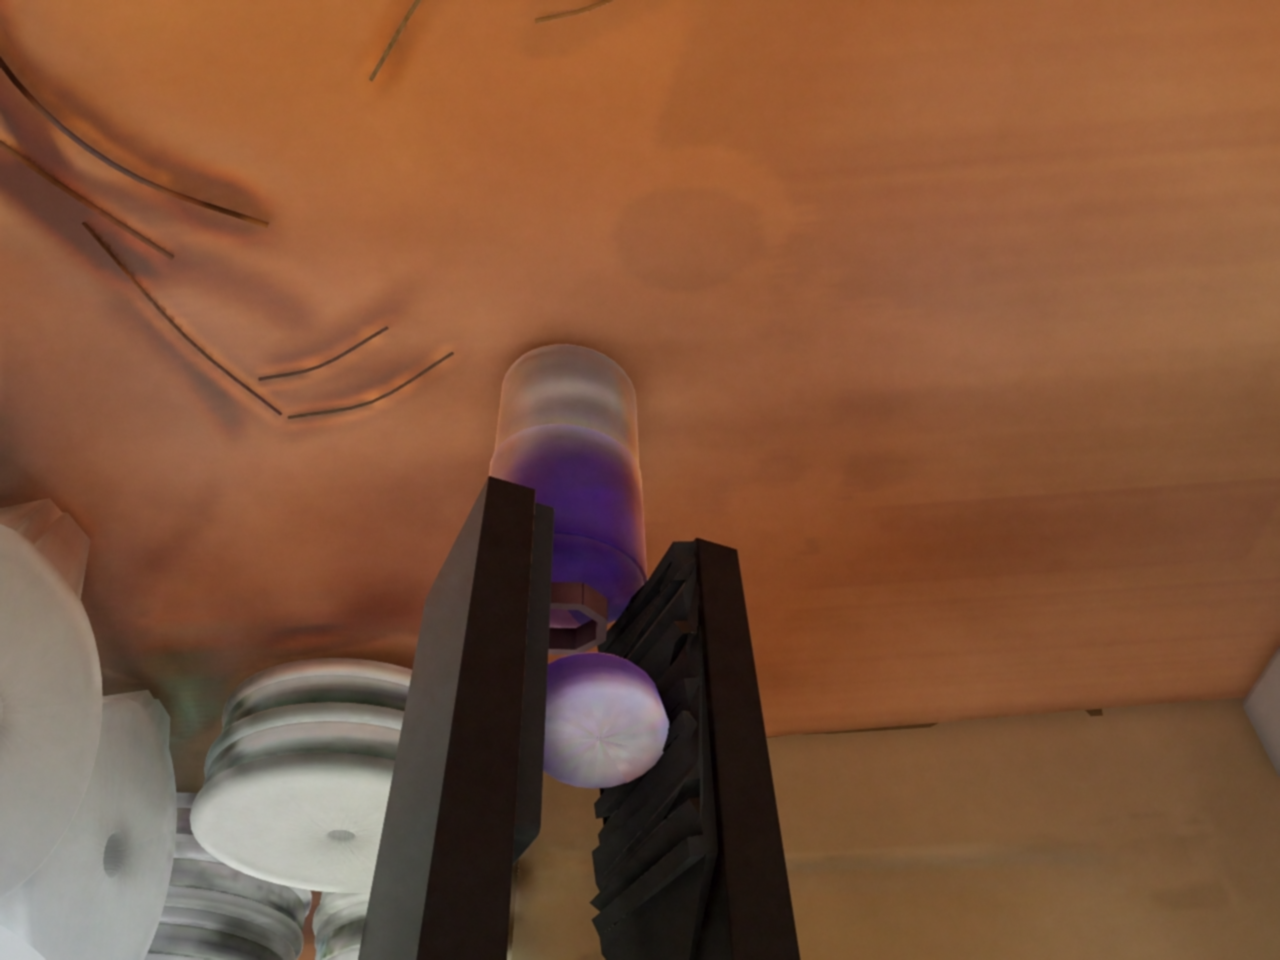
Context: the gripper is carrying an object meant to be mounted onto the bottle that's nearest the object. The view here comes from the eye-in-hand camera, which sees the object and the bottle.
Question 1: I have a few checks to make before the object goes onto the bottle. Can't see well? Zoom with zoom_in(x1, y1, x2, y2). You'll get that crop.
zoom_in(350, 380, 750, 780)
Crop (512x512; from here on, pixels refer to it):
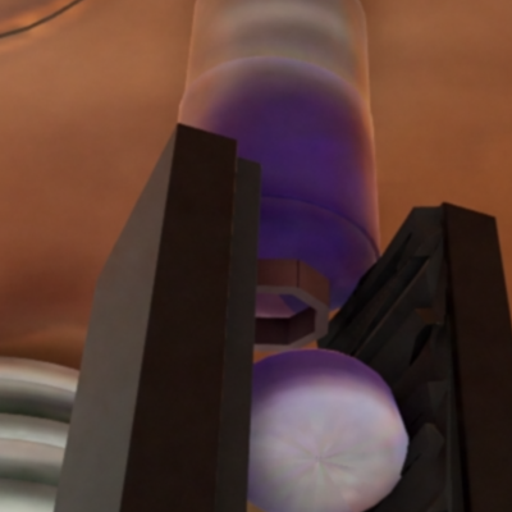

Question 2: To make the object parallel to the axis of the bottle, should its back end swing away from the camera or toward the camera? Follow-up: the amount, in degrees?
21° away

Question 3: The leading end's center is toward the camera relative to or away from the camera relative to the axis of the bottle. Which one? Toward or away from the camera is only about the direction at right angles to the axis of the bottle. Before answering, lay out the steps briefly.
Leading end at (307,412), bottle at (271,319)
Gap along the axis ≈ 17.9 mm
Pushed straight on, it lands at (308,265)
Its miss has a component of 54.3 px toward the camera
Scale that way ≈ 5.43 px/mm
Offset = 54.3 / 5.43 = 10.0 mm
Final answer: Toward

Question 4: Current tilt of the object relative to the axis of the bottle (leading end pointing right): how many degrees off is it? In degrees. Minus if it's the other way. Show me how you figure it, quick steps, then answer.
Leading end at (307,412)
10 mm back along its center line: (322,480)
If it were straight, that would be at (306,507)
The difference has a component of 15.2 px right
At about 10.94 px/mm, that's 15.2 / 10.94 = 1.4 mm
Its back end leans asin(1.4 / 10) = 8° that way, so its leading end points left
Final answer: -8
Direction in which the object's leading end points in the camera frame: [-0.18, -0.42, 0.89]
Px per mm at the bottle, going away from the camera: 5.2
